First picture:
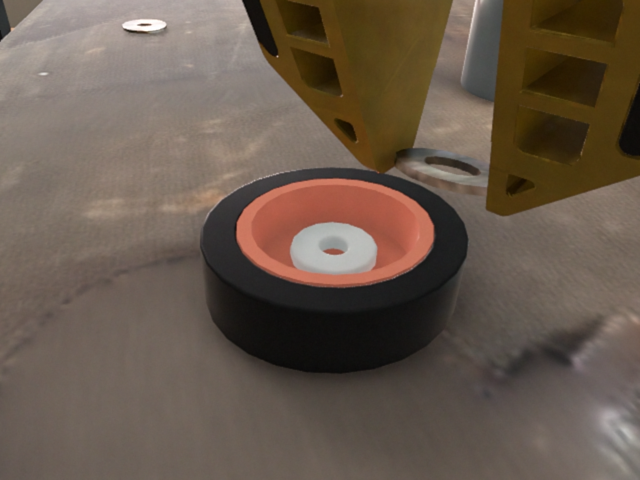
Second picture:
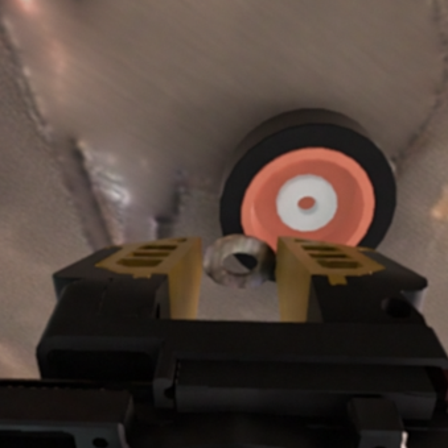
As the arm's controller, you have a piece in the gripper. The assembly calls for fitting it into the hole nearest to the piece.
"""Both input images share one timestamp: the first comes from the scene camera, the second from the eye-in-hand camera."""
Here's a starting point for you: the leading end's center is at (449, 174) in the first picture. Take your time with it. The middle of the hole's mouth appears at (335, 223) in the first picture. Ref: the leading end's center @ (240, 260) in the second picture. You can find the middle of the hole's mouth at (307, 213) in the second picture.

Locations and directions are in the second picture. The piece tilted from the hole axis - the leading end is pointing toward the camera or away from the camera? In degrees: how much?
toward, 12°
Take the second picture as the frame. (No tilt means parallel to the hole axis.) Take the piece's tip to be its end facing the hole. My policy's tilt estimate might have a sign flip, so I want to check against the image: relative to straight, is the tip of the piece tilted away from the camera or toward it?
The tip is tilted toward the camera.
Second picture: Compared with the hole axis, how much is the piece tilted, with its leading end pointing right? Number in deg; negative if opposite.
2
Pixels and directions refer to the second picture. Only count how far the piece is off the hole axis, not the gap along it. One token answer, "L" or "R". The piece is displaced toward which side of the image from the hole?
L
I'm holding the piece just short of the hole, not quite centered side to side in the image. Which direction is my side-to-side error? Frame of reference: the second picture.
Leftward.
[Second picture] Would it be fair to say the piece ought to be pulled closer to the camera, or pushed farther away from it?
pulled
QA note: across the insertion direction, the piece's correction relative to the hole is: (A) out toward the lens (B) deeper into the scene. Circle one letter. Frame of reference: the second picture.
A
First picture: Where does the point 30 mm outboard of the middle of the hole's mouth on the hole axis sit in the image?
(342, 117)
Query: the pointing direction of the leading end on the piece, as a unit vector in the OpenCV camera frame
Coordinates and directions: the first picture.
[-0.17, 0.89, 0.42]
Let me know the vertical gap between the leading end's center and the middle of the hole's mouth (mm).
21.2 mm
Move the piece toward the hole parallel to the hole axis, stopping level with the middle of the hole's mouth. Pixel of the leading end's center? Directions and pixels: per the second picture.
(240, 230)
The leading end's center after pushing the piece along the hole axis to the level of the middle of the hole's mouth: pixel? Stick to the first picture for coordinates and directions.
(435, 248)
